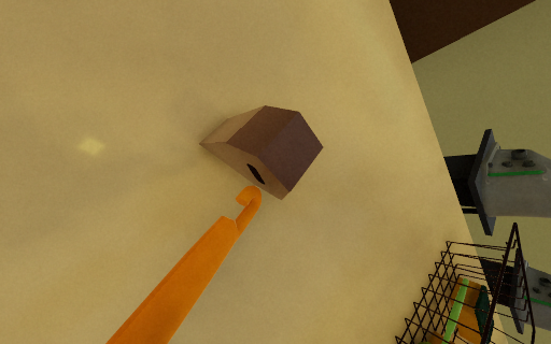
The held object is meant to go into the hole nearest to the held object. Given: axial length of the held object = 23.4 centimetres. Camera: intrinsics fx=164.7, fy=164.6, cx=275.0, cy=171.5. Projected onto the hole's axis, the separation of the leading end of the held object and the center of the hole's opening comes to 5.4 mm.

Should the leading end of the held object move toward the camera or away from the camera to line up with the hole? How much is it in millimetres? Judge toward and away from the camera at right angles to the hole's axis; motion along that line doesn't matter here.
Toward, 3 mm
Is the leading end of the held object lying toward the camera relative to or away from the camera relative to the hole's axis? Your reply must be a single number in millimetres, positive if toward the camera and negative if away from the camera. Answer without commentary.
-3
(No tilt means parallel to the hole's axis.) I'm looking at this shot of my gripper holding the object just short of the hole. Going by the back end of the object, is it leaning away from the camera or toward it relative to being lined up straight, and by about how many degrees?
Toward the camera, 23°
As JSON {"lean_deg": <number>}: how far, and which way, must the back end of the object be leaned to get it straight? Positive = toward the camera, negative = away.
{"lean_deg": -23}
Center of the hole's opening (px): [256, 174]
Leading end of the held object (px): [258, 190]
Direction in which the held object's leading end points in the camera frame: [0.44, -0.58, 0.69]
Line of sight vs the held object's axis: 55°
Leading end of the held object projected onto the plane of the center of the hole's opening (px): [264, 183]
